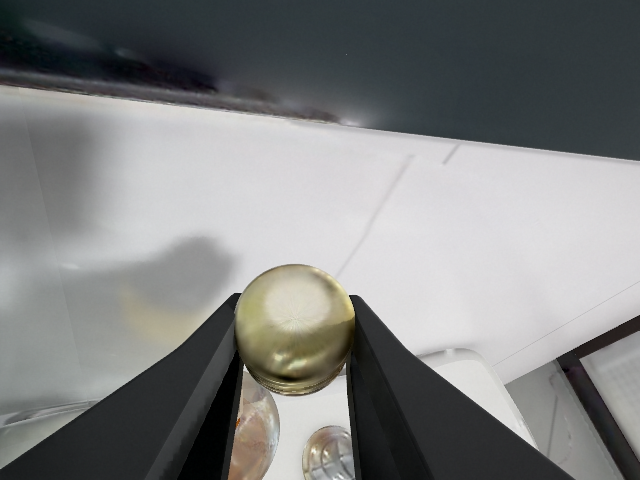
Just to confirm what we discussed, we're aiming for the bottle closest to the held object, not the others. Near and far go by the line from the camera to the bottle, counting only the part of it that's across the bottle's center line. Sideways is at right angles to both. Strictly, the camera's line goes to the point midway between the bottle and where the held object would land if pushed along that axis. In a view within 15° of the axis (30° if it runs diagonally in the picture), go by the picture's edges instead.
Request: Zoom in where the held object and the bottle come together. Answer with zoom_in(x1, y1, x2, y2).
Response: zoom_in(100, 140, 440, 480)
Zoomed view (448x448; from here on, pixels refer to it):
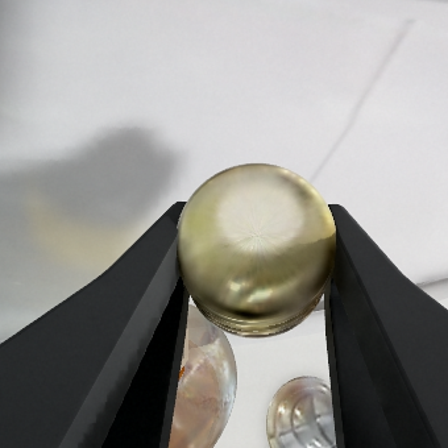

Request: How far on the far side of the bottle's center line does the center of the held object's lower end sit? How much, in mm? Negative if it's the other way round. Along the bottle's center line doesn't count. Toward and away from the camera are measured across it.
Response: -3.1

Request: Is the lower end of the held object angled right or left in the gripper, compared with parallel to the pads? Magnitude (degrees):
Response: left, 1 degree

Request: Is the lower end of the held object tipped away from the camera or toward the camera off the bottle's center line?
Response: away

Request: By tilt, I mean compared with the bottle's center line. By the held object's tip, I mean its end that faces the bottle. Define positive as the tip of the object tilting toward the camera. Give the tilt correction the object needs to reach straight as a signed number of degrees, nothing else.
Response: 17

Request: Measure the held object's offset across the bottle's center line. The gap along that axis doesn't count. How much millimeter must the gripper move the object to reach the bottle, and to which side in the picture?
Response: 11.2 mm to the left

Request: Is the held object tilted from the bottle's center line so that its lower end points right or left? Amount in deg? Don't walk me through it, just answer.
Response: right, 9 degrees
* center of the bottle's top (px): (154, 345)
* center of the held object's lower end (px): (257, 263)
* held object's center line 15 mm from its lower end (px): (259, 242)
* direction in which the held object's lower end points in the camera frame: [-0.07, 0.44, 0.89]
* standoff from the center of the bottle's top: 83.0 mm
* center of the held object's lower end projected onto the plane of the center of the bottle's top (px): (179, 373)
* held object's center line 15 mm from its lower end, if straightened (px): (281, 228)
